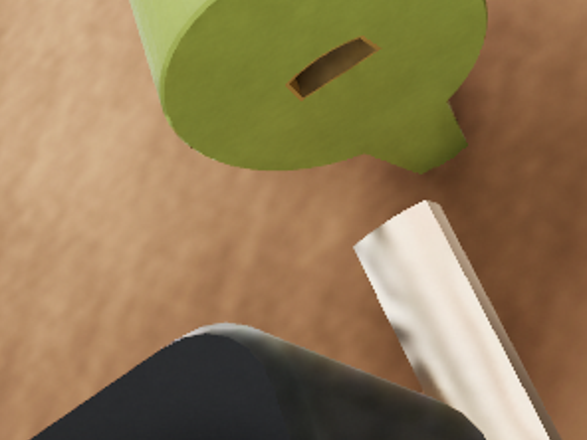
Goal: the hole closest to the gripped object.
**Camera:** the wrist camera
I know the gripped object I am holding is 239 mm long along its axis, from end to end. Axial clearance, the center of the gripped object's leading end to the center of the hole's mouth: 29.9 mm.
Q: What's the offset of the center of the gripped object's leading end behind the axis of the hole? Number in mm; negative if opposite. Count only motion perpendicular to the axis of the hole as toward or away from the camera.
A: -0.1
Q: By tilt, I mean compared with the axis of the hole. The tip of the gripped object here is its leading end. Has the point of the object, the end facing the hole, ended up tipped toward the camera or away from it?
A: Toward the camera
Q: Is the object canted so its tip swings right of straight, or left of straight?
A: Left
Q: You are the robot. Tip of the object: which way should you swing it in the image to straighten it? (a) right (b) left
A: a
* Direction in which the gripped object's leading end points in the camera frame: [-0.44, -0.82, 0.37]
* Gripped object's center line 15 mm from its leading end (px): [440, 318]
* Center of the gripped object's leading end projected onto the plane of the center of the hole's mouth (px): [330, 65]
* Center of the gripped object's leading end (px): [393, 225]
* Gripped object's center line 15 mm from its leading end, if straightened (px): [429, 316]
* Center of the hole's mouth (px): [330, 66]
